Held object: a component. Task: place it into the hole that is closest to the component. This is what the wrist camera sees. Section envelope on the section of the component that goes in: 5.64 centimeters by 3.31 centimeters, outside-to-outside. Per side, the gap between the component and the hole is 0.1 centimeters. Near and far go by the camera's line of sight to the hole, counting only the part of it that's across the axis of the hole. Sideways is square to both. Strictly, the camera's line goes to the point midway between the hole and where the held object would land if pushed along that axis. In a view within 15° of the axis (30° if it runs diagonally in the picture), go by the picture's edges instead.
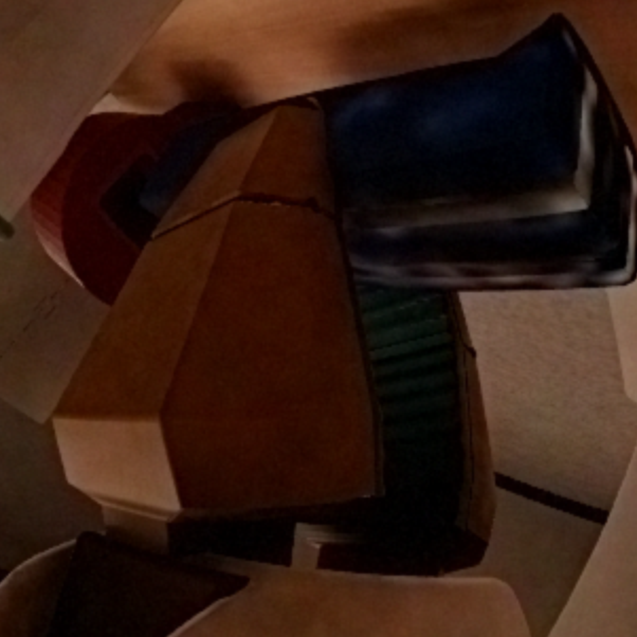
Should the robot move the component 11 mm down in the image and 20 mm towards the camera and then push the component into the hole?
Not yet. That move goes the wrong way. Tilt the component's tail end 11.5 degrees down in the image and 6.3 degrees away from the camera, pivoting on its leading end. Turn it 8.6 degrees clockwise, as seen from its tail end. Shift the component 11 mm down in the image and 20 mm away from the camera. Then push it straight in.
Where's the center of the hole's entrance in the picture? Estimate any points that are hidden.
(158, 217)
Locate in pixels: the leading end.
(212, 210)
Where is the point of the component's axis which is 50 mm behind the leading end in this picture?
(303, 201)
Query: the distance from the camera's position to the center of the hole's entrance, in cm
26.5 cm
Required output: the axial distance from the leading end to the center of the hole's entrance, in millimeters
68 mm
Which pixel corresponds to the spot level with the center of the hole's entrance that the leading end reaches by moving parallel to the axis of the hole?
(132, 183)
